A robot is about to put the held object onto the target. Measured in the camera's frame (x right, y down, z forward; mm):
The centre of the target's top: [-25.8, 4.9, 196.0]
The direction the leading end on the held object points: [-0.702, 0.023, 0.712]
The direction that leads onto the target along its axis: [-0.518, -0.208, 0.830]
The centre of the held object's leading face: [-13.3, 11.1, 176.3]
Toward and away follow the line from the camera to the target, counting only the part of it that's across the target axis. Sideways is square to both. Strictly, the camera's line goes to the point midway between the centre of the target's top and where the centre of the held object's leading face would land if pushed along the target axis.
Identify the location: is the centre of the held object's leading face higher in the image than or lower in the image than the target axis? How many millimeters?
1.0 mm lower
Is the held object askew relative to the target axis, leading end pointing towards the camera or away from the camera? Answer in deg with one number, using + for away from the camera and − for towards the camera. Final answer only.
-5
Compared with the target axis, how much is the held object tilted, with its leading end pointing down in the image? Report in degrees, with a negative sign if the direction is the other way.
18
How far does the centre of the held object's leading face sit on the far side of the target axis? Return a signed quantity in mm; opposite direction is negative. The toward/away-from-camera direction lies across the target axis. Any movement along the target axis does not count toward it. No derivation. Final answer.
0.8
